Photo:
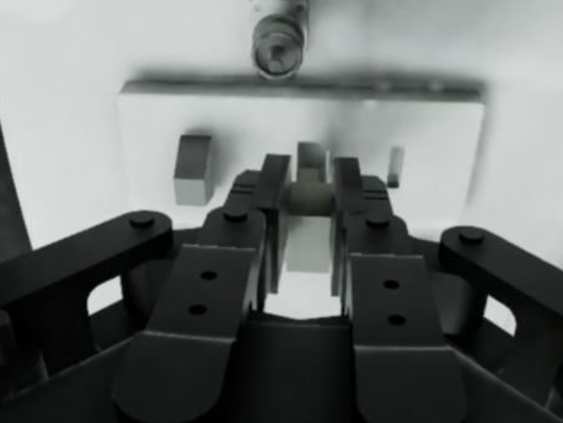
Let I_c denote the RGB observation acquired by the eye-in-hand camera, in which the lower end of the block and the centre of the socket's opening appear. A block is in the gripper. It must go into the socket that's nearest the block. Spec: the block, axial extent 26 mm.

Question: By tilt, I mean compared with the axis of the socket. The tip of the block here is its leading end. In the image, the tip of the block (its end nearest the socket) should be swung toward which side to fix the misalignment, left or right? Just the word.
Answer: left
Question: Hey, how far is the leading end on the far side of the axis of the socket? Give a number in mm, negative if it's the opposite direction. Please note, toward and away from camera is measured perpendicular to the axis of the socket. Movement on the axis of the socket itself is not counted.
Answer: 3.3
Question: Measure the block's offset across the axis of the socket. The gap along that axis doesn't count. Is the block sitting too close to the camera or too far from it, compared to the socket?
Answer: Too far
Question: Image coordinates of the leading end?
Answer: (311, 190)
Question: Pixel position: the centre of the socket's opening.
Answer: (312, 167)
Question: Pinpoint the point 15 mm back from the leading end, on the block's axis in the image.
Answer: (310, 220)
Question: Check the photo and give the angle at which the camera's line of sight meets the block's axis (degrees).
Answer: 36
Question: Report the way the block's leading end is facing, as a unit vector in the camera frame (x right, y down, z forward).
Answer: [0.04, -0.44, 0.90]
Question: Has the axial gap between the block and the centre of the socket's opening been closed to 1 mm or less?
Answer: No
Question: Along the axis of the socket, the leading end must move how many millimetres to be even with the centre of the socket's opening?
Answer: 8.5 mm
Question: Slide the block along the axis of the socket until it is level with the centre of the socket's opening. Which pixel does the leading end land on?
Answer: (311, 175)
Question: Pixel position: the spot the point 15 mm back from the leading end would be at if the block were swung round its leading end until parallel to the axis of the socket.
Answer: (313, 219)
